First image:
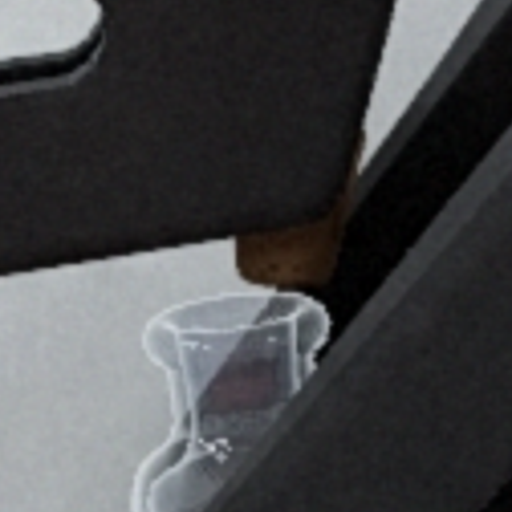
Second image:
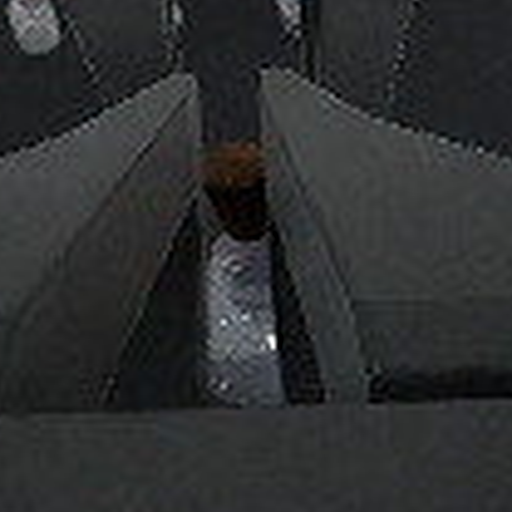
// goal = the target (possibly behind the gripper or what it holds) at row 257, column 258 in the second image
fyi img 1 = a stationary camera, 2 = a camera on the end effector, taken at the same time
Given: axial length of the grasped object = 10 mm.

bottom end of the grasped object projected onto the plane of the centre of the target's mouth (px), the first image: (285, 306)
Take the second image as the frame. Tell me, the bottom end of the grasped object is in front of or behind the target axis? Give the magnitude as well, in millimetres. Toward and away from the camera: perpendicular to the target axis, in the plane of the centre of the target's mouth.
3 mm behind
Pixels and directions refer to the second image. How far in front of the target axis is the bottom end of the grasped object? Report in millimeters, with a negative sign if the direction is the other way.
-3
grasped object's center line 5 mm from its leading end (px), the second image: (241, 196)
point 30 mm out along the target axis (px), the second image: (247, 70)
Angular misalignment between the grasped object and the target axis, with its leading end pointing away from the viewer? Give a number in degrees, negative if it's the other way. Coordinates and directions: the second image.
-10
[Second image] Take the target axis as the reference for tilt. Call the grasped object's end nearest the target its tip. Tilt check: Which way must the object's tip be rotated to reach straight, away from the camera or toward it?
The tip must be rotated 10° away from the camera.
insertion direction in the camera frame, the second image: [0.10, 0.68, 0.73]
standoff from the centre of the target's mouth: 1 mm
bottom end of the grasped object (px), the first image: (283, 287)
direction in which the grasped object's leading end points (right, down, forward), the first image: [-0.05, 1.00, 0.03]
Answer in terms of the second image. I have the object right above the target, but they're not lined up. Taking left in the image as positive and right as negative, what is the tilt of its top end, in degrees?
11°
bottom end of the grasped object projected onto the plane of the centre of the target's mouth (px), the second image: (252, 234)
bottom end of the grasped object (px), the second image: (252, 228)
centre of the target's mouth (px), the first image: (233, 313)
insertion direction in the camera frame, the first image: [0.14, 0.97, 0.19]
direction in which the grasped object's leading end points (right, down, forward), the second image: [0.28, 0.76, 0.58]
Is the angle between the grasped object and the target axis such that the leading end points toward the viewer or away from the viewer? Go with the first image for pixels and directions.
toward
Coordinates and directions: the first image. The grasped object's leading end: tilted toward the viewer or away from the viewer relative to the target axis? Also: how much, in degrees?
11° toward
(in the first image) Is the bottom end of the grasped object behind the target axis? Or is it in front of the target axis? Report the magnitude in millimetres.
1 mm behind
